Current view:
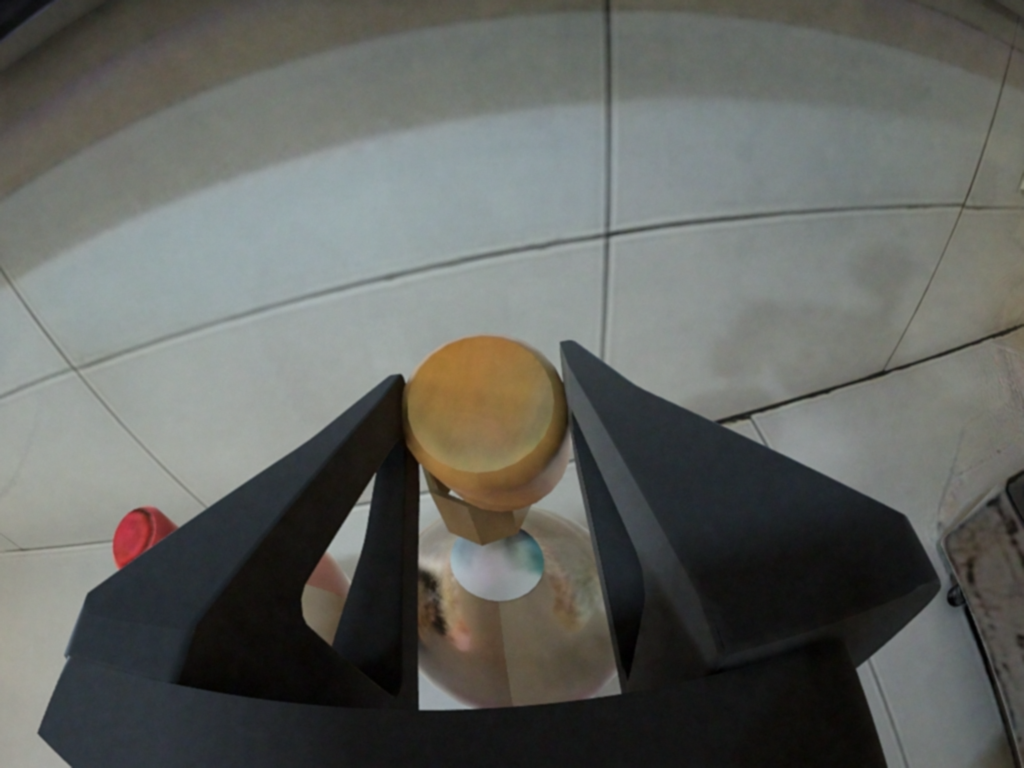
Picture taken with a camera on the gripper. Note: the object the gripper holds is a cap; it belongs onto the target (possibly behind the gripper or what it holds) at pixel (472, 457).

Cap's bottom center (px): [501, 444]
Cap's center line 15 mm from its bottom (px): [494, 423]
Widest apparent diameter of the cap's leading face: 136 px
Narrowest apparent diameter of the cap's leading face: 129 px
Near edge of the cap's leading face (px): [520, 510]
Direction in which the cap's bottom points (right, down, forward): [0.08, 0.41, 0.91]
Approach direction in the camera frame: [0.09, 0.65, 0.75]
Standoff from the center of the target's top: 8 mm
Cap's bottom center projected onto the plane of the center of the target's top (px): [504, 460]
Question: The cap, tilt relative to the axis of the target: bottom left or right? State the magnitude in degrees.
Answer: 3.1° right
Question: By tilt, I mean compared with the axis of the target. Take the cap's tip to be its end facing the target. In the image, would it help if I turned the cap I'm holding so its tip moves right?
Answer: No
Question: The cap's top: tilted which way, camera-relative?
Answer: Toward the camera.
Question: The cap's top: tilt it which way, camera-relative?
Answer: Away from the camera.
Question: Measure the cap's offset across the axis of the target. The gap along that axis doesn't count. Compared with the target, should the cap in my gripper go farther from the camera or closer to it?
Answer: It should go farther from the camera.
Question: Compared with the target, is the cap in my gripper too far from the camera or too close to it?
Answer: It's too close to the camera.
